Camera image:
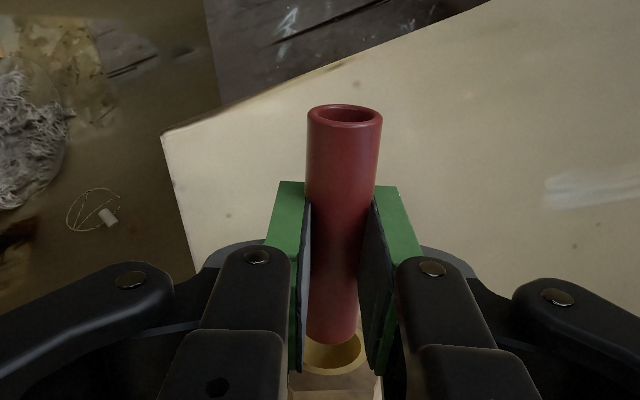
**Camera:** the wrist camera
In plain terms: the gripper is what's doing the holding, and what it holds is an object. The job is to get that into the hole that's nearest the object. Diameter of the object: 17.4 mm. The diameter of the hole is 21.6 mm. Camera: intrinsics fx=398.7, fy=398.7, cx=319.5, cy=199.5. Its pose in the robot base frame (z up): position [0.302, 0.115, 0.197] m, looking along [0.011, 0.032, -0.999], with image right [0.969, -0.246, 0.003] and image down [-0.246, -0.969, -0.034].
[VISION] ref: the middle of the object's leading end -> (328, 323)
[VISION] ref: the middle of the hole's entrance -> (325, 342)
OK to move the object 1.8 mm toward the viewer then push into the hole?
No. Swing the object's back end 8° away from the viewer, pivoting on its leading end. Then make that move, and guide it straight in.
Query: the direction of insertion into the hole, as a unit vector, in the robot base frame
[-0.29, -0.88, -0.37]
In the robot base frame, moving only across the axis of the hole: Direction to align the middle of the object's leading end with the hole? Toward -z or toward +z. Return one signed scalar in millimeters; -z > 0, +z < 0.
-1.7
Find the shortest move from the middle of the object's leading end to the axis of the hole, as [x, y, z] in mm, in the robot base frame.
[-0.6, -0.5, 1.7]
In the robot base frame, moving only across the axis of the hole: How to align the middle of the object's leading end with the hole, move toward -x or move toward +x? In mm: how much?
0.6 mm -x
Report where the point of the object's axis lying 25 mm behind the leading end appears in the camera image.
(333, 257)
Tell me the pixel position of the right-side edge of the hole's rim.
(361, 346)
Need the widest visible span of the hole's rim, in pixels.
71
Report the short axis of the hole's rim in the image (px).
48
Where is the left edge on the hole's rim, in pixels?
(290, 339)
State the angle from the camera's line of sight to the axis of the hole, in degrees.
51
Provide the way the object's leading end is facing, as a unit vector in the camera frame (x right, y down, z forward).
[-0.05, 0.88, 0.47]
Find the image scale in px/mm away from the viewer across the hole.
2.2
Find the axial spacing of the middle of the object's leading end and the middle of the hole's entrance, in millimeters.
5.7
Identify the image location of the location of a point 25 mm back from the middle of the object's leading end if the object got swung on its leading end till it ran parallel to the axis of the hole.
(334, 251)
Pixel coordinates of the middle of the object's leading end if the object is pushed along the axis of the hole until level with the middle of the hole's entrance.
(327, 339)
